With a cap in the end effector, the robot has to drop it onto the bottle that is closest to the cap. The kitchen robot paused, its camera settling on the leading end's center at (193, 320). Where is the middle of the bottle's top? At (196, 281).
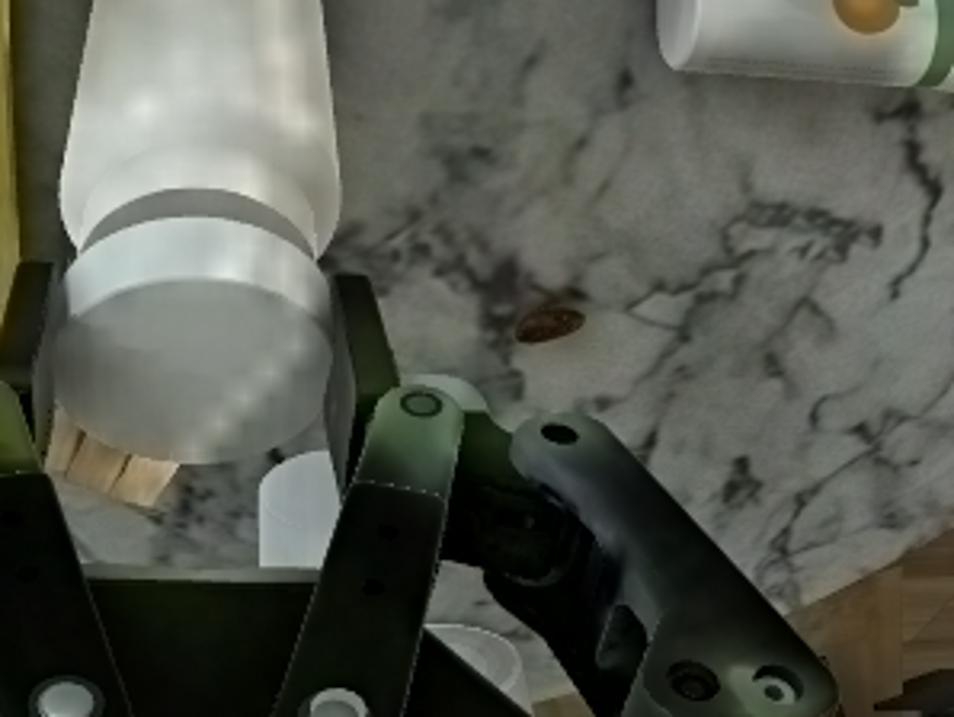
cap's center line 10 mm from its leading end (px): (193, 365)
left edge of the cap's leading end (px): (52, 316)
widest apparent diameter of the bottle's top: 243 px
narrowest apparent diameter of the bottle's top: 175 px
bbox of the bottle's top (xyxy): [76, 187, 318, 363]
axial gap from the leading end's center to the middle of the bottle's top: 7 mm
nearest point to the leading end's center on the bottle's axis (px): (195, 310)
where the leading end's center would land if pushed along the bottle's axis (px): (195, 291)
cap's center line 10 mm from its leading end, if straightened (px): (192, 364)
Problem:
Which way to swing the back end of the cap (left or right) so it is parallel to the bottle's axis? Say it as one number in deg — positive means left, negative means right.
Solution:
+1
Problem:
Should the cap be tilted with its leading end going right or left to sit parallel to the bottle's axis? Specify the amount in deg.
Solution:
right, 1°
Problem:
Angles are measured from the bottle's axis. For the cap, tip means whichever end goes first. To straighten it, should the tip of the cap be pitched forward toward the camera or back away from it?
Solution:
The tip should be pitched back away from the camera.
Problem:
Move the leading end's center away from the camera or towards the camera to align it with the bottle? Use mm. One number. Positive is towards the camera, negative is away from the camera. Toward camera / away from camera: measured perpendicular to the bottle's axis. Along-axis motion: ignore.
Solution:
+2
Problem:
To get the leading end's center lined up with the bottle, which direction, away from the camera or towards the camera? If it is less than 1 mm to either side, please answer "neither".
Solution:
towards
